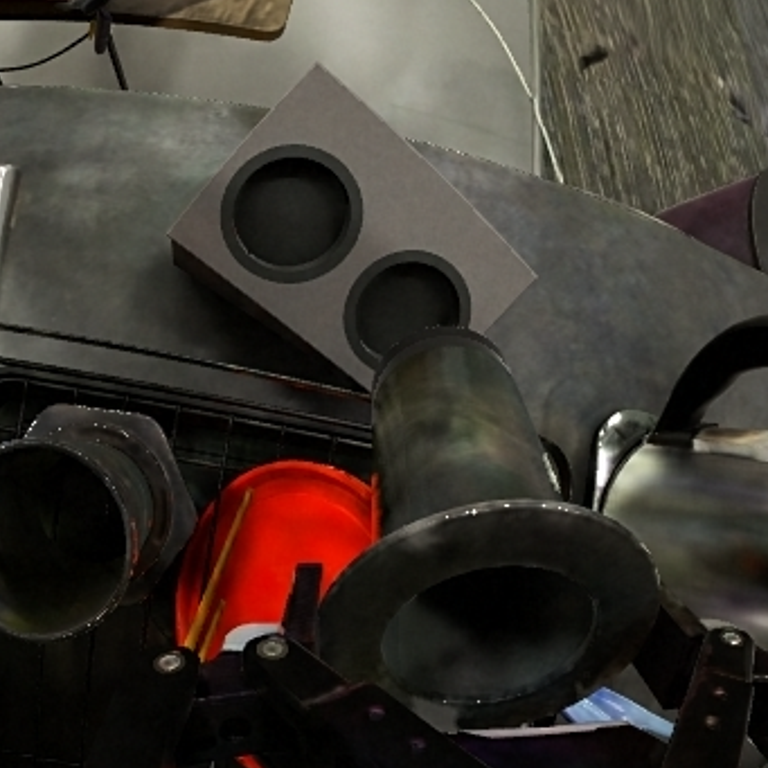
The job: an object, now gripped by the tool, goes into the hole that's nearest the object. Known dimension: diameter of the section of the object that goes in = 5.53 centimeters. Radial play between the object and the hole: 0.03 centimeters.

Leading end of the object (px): (442, 390)
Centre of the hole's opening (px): (408, 315)
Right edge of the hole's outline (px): (460, 314)
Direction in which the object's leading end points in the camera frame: [0.03, -0.59, 0.80]
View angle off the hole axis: 22 degrees
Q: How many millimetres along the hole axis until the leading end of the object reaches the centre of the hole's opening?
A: Unclear at this size: roughly 59 to 91 mm. A closer look would help.
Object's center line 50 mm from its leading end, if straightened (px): (489, 450)
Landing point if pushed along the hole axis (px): (391, 328)
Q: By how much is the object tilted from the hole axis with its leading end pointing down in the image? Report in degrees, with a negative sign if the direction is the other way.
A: -6
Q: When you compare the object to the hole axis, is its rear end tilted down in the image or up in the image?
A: Down
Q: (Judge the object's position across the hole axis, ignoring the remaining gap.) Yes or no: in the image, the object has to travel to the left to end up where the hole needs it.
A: No
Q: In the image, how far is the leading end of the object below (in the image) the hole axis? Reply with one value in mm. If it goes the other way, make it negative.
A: 7.0
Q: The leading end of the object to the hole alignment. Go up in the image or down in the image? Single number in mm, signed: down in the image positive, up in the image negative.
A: -7.0
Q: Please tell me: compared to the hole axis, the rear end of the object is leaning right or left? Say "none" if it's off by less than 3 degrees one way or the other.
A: Left
